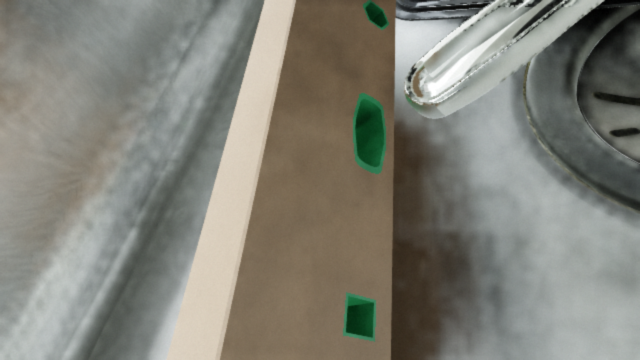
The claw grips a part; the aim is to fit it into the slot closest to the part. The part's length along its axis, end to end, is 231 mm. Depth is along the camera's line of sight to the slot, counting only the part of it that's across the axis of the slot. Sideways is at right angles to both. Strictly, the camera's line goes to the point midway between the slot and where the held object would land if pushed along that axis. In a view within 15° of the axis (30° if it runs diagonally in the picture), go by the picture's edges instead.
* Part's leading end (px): [410, 102]
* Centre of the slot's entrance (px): [370, 131]
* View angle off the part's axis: 76°
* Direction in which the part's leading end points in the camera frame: [-0.70, 0.49, 0.53]
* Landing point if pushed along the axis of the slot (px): [377, 124]
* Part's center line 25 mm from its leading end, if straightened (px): [497, 44]
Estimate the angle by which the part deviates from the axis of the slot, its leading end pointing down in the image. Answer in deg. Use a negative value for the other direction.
2
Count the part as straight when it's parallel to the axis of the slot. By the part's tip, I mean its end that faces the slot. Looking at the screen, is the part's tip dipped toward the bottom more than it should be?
Yes
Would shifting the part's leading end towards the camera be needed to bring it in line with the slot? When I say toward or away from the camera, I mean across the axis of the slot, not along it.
Yes
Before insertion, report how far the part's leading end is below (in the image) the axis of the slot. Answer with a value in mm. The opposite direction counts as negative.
-1
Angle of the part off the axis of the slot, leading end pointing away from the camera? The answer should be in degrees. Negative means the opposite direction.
-17
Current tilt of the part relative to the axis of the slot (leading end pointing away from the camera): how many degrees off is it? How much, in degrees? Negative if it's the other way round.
-17
